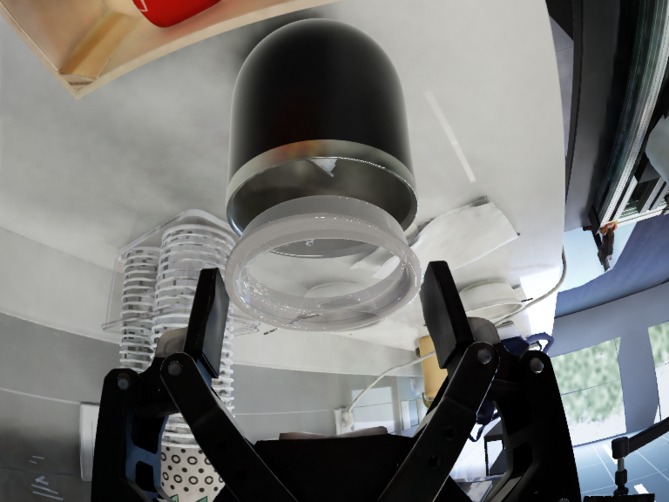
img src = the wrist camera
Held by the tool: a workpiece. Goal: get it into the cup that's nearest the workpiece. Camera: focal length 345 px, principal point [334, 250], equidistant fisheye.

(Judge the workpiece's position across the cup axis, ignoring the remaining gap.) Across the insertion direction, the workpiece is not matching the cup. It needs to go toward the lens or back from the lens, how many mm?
Toward the lens, 11.8 mm.
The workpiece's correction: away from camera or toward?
Toward the camera.
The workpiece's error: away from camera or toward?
Away from the camera.
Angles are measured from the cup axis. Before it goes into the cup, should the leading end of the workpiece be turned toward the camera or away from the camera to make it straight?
toward
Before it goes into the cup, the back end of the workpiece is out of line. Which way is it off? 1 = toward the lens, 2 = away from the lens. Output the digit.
1
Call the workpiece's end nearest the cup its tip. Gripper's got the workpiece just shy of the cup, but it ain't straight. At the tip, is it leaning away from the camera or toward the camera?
Away
